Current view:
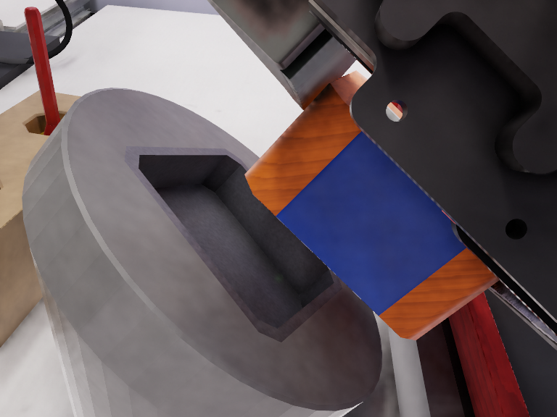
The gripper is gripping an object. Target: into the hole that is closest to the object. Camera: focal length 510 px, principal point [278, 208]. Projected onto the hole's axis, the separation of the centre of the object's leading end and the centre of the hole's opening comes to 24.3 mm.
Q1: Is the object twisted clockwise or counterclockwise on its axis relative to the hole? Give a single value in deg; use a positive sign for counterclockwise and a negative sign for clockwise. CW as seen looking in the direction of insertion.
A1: +14
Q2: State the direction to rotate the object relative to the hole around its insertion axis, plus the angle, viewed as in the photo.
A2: clockwise, 14°
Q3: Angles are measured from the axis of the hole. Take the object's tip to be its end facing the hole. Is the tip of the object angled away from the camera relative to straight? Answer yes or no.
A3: yes
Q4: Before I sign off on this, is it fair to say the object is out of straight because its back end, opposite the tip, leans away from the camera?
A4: No
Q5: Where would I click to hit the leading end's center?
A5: [343, 225]
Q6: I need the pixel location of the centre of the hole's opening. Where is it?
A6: [247, 226]
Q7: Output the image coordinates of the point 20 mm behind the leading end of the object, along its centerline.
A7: [392, 181]
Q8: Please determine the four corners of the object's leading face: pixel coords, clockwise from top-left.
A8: [237, 180], [294, 136], [416, 255], [414, 351]
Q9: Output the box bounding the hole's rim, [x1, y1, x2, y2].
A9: [127, 154, 337, 334]
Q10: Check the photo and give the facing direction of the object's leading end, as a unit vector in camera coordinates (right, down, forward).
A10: [-0.65, 0.65, 0.40]
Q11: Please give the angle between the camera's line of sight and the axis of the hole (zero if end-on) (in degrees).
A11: 66°
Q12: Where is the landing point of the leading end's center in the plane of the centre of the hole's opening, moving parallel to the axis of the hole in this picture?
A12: [289, 273]
